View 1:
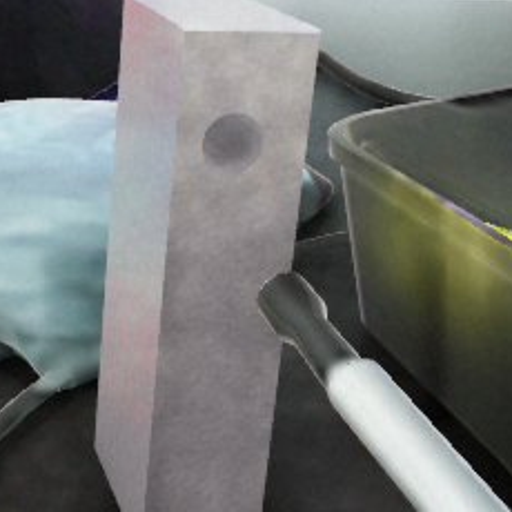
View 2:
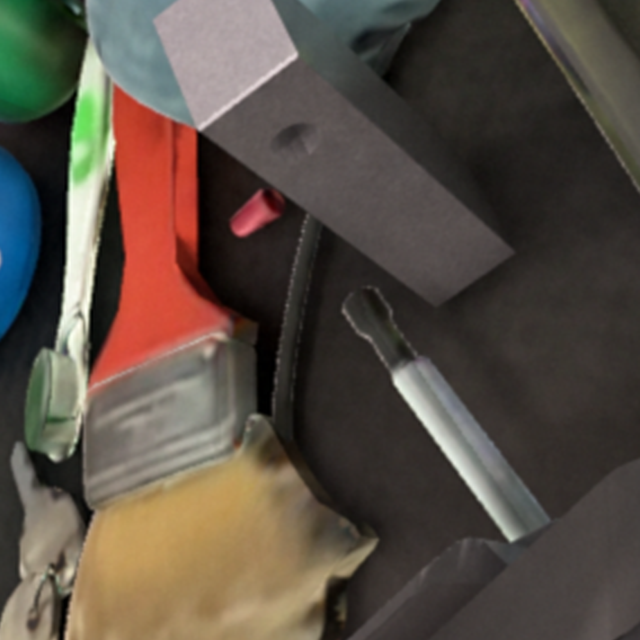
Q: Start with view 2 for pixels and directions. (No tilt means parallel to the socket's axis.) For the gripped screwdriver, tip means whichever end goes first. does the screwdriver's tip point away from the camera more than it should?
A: no

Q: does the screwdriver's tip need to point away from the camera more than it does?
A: yes

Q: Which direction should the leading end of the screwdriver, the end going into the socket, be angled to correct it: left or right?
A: right

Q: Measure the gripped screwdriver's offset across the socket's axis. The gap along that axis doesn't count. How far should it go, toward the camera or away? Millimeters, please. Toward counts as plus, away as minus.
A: +9 mm

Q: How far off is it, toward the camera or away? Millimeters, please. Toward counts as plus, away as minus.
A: -9 mm
